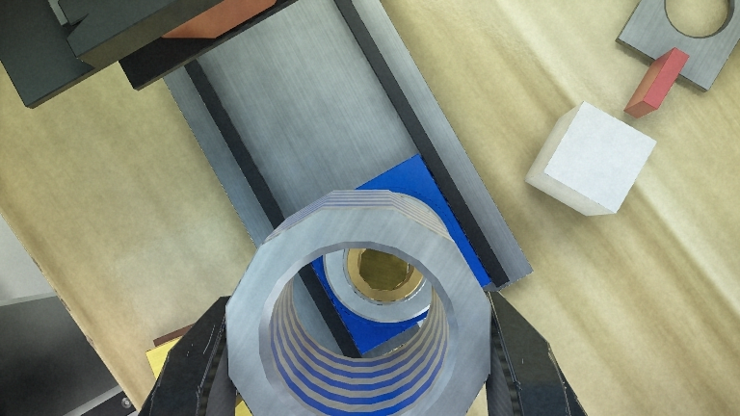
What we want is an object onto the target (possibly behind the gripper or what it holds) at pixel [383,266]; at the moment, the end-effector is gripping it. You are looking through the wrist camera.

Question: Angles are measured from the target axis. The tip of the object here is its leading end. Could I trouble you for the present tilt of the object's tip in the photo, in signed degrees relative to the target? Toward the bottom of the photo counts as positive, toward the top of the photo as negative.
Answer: -7°
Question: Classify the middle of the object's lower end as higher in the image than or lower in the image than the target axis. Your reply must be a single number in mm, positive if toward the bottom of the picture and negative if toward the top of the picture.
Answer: 5.0
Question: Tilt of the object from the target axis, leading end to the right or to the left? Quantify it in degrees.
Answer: 2° left
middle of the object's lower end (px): [362, 289]
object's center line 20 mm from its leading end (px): [360, 309]
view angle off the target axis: 3°
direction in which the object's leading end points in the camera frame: [0.00, -0.09, 1.00]
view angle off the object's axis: 11°
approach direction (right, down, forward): [0.04, 0.03, 1.00]
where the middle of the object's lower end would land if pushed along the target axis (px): [363, 287]
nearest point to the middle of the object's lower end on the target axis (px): [383, 267]
